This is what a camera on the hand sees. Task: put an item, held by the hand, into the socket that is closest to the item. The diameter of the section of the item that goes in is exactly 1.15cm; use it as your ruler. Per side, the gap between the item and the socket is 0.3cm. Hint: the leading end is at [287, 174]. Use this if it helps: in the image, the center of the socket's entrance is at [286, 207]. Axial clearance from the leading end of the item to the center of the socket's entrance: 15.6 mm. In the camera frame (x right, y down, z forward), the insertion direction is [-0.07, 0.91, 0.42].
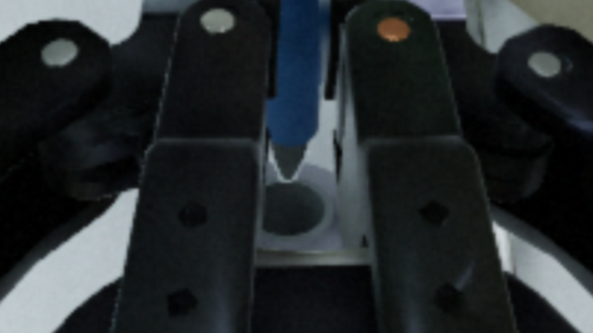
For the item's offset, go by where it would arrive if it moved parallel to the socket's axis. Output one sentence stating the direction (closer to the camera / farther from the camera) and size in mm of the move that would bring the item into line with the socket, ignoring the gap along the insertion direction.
Move it 8 mm farther from the camera.
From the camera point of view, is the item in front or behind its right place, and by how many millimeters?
In front, 8 mm
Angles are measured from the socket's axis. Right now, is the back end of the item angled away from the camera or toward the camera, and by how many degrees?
Toward the camera, 12.5 degrees
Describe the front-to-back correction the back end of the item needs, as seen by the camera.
Leaning away from the camera
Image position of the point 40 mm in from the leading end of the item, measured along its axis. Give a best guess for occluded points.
[295, 34]
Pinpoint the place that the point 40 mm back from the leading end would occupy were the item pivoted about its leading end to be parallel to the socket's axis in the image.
[296, 6]
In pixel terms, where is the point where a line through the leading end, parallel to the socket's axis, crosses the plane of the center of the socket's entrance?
[284, 232]
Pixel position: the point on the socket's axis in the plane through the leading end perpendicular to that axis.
[289, 151]
